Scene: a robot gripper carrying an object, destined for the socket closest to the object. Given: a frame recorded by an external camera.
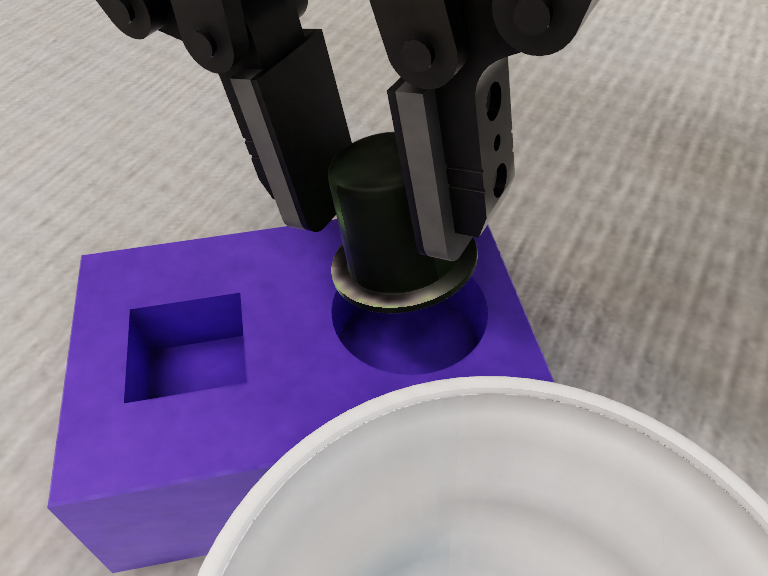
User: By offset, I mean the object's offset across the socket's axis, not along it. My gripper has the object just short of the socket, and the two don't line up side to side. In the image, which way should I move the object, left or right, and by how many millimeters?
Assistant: Right, 1.5 mm
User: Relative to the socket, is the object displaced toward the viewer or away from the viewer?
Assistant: Away from the viewer
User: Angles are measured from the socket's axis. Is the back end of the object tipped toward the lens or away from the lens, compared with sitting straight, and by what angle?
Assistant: Away from the lens, 7°
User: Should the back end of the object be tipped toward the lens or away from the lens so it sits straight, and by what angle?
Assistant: Toward the lens, 7°
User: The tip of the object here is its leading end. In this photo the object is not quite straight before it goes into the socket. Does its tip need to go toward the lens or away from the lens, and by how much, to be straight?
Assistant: Away from the lens, 7°
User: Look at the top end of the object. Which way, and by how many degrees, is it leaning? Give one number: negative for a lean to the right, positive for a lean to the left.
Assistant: +10°
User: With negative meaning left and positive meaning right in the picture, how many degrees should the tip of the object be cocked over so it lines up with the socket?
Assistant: -10°
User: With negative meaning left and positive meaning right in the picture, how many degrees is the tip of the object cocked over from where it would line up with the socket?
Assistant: 10°
